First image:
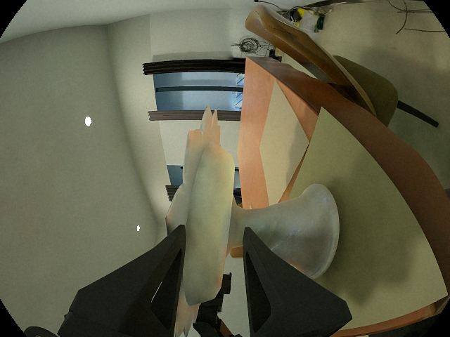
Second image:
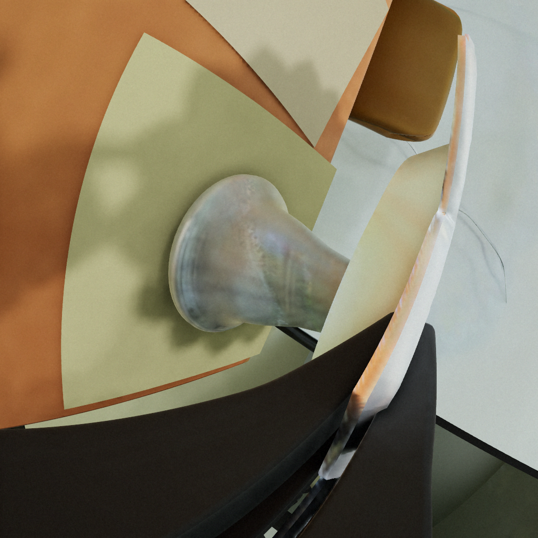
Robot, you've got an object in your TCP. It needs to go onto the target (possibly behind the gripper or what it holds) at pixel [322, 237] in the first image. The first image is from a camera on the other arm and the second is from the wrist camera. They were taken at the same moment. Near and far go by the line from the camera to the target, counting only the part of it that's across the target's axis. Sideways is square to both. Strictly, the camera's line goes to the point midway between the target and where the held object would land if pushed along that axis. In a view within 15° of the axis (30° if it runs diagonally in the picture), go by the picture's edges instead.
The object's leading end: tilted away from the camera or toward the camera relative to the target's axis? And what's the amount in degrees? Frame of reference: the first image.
3 degrees toward
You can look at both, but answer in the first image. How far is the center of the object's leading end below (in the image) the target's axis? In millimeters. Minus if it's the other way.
-11.3
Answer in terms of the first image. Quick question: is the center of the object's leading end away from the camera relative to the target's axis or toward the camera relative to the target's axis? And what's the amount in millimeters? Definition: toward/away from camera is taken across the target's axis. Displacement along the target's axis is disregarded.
7.0 mm away
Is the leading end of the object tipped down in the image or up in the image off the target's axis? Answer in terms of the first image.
down
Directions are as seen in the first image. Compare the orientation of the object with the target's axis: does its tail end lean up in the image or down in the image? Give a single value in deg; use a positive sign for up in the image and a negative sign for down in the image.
6
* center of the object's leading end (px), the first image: (313, 231)
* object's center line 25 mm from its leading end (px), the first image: (298, 231)
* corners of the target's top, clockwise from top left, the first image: (320, 105), (448, 295), (301, 333), (279, 215)
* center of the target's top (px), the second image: (223, 263)
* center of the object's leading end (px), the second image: (236, 255)
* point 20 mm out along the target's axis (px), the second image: (237, 273)
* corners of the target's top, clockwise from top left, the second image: (144, 31), (337, 169), (260, 354), (64, 410)
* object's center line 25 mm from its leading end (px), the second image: (257, 264)
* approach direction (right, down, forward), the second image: [-0.74, -0.42, 0.52]
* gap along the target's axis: 12.4 mm
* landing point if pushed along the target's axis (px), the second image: (227, 250)
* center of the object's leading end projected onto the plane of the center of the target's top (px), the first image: (319, 230)
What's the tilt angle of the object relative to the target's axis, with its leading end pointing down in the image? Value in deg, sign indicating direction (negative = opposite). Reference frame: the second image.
6
